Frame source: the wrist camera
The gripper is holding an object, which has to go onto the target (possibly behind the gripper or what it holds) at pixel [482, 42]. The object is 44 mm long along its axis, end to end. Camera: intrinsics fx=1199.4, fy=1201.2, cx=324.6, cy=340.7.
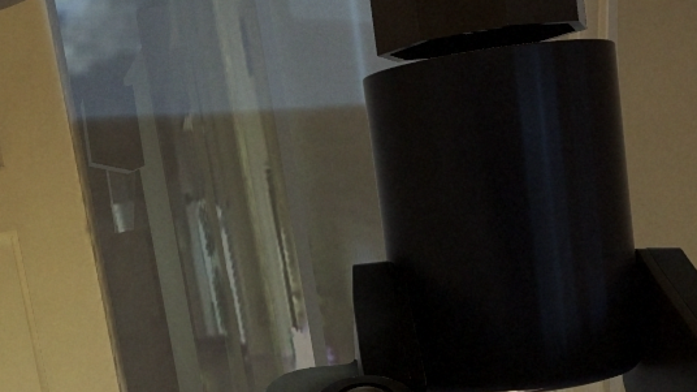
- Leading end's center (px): (486, 62)
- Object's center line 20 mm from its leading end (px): (503, 207)
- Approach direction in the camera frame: [-0.14, -0.98, -0.11]
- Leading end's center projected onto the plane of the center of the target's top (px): (484, 44)

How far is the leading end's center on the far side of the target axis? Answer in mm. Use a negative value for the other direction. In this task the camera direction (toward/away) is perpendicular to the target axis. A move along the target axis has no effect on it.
2.0

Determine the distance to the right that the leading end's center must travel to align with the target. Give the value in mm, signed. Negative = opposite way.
-0.2

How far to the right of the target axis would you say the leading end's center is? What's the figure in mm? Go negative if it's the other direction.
0.2

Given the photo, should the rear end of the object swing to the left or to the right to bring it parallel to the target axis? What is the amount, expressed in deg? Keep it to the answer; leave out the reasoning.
Right, 0.4°
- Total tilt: 0.4°
